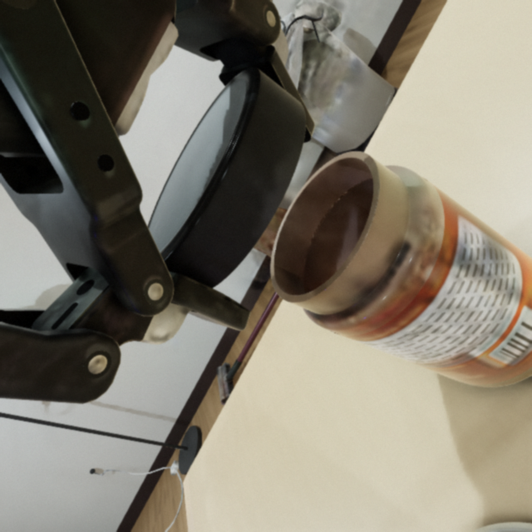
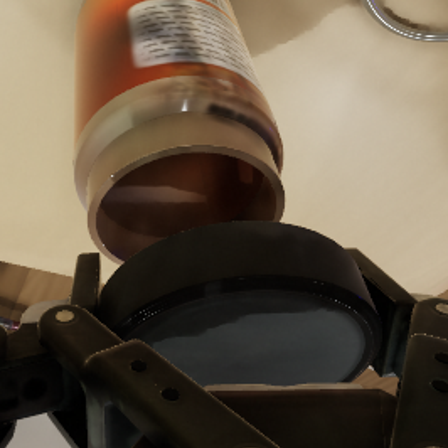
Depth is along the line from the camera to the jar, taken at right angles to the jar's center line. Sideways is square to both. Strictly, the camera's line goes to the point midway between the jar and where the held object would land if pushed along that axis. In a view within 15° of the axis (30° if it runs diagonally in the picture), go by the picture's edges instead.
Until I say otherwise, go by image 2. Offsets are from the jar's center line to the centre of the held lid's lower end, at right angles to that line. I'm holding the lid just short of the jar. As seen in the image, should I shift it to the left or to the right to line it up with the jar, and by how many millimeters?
To the left, 6.7 mm
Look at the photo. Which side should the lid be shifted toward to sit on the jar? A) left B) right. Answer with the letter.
A
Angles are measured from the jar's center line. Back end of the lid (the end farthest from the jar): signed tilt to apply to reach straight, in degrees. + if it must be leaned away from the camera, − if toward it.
4°
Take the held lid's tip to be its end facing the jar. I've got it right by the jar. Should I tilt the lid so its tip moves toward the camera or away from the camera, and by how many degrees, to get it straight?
Tip toward the camera, 4°
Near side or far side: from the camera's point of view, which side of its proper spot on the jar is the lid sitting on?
Near side
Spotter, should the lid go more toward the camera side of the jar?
No
